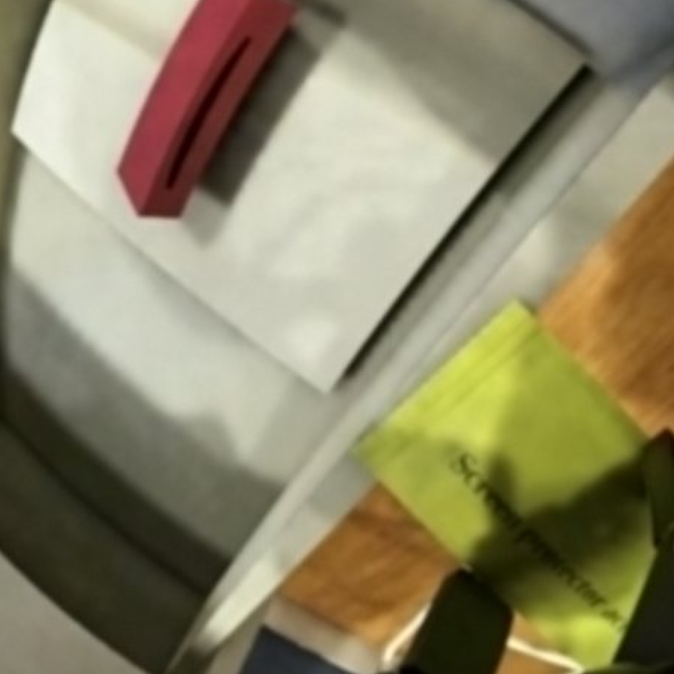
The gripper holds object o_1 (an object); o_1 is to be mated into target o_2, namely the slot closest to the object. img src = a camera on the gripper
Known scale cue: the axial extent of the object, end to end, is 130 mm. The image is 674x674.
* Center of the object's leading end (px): (421, 384)
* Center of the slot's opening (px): (201, 115)
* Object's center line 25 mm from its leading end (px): (497, 463)
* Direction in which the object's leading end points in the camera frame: [-0.69, -0.73, -0.01]
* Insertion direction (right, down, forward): [-0.66, -0.73, 0.21]
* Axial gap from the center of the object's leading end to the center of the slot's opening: 119 mm
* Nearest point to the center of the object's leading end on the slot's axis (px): (422, 383)
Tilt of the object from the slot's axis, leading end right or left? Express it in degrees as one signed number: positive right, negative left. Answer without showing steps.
-3
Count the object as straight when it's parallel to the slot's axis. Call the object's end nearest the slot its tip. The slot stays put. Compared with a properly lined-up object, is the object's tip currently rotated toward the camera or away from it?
The tip is rotated 12° toward the camera.
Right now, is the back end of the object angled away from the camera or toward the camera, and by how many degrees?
Away from the camera, 12 degrees
